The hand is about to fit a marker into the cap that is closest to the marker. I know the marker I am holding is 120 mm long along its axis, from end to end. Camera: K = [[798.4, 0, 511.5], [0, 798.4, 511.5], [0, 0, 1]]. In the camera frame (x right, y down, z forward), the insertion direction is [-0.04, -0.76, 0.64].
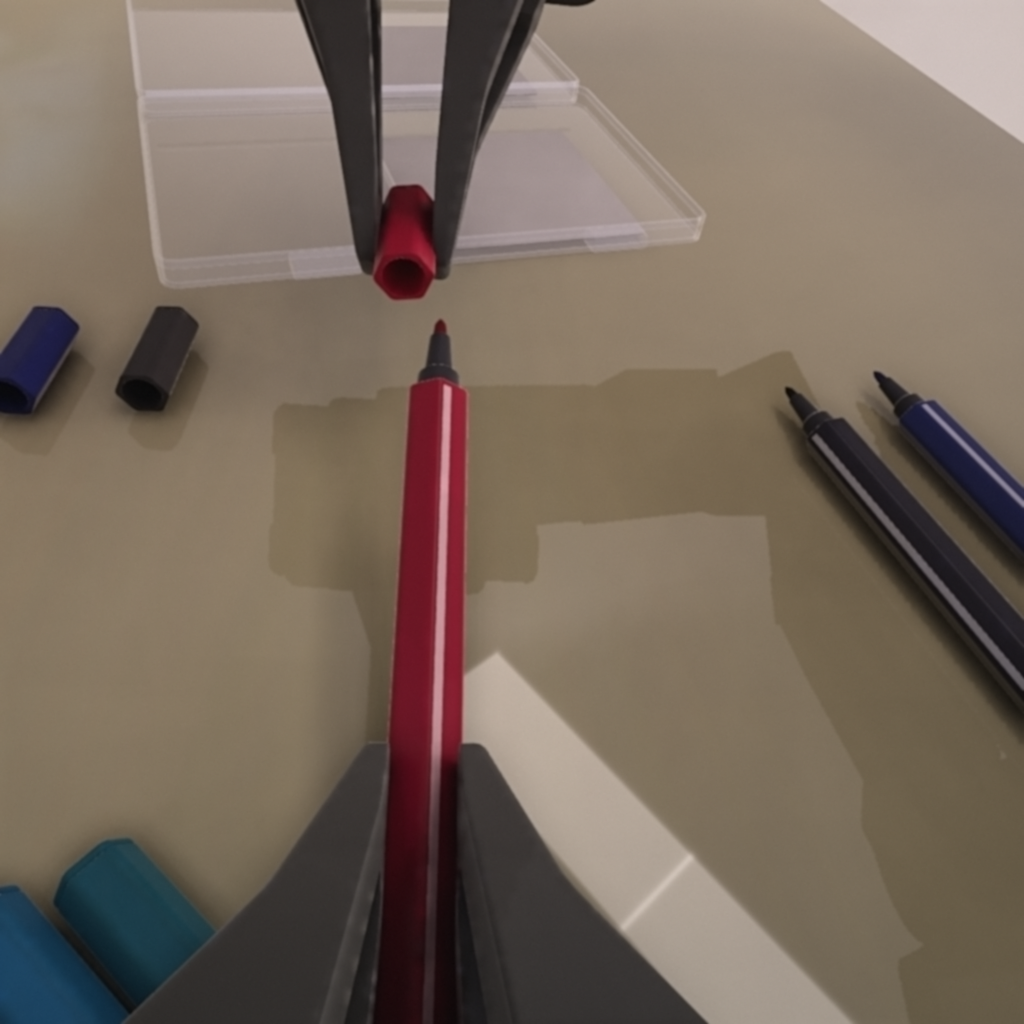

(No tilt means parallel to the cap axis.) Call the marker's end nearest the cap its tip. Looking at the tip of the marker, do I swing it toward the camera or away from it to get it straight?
Away

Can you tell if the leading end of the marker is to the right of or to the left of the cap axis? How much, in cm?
0.7 cm right

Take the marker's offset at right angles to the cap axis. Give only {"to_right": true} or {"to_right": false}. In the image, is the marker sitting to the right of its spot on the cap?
{"to_right": true}
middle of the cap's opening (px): (403, 277)
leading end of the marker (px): (440, 319)
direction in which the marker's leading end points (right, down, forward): [-0.02, -0.87, 0.49]
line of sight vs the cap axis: 34 deg
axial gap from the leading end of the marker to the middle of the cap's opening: 1.2 cm
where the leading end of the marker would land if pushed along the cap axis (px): (441, 281)
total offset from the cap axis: 0.7 cm
